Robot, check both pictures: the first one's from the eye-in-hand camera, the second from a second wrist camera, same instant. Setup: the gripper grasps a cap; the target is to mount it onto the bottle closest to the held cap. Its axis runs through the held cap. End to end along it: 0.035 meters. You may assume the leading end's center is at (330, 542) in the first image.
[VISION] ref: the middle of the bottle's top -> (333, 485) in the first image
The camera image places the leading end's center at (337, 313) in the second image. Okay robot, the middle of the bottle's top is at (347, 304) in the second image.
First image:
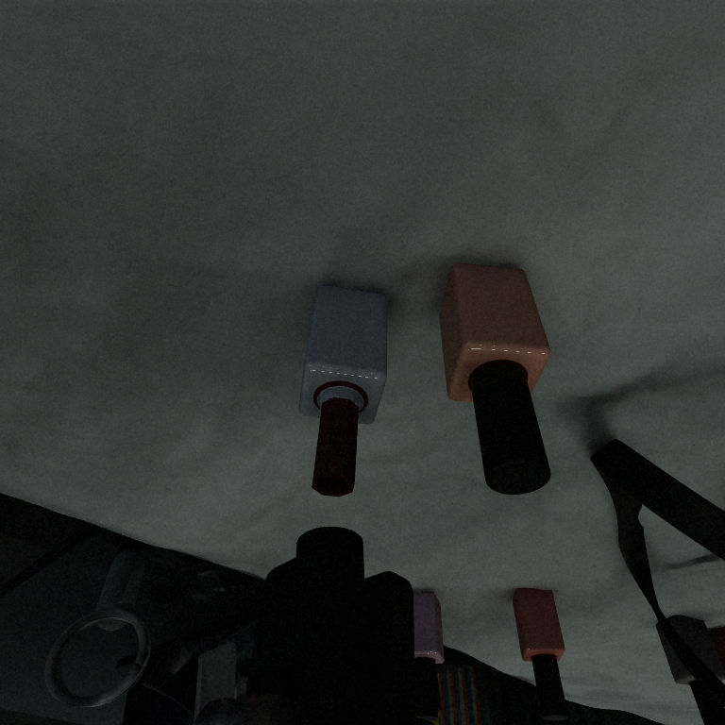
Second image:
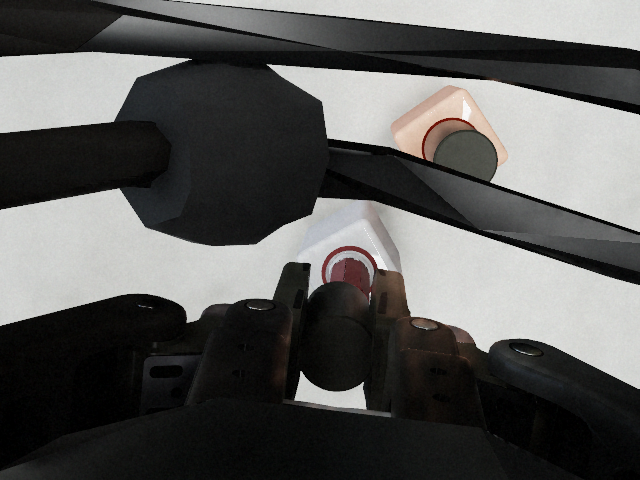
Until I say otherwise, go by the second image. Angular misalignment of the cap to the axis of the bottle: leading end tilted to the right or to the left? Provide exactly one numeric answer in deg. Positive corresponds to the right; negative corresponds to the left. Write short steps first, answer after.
Leading end at (337, 313)
30 mm back along its center line: (336, 347)
If it were straight, that would be at (331, 357)
The difference has a component of 4.0 px to the right
At about 4.62 px/mm, that's 4.0 / 4.62 = 0.9 mm
Its back end leans asin(0.9 / 30) = 2° that way, so its leading end points to the left
Answer: -2

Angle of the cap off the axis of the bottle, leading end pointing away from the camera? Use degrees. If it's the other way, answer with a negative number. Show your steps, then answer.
If it were straight, the cap would be seen about 19° from end-on
It's seen about 14° from end-on
Its back end leans 19 - 14 = 5° nearer to the camera, so its leading end points further from the camera
Answer: 5

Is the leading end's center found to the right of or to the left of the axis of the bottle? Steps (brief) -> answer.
Leading end at (337, 313), bottle at (347, 304)
Gap along the axis ≈ 18.9 mm
Pushed straight on, it lands at (340, 291)
Its miss has a component of 8.1 px to the left
Scale that way ≈ 3.58 px/mm
Offset = 8.1 / 3.58 = 2.3 mm
Answer: Left

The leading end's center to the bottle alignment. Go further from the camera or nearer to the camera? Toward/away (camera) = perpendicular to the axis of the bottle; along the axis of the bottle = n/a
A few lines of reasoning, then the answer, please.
The second image: leading end at (337, 313), bottle at (347, 304)
The first image: leading end at (330, 542), bottle at (333, 485)
Let g be the gap along the axis, d the offset away from the second image's camera, and s the offset to the right in the second image
s ≈ -2.3 mm
In the second image it looks 2.5 mm out along the axis: 0.31 g + 0.95 d + 0.02 s = 2.5
In the first image it looks 14.1 mm out along the axis: 0.86 g + 0.39 d + 0.34 s = 14.1
Solving: g = 18.9 mm, d = -3.5 mm
Answer: Further
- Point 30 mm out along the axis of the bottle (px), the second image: (343, 342)
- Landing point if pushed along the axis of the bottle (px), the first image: (335, 478)

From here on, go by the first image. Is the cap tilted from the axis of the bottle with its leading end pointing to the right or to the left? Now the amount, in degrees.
4 deg left

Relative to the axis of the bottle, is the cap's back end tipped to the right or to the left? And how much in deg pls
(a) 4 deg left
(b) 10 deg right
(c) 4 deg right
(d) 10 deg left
c
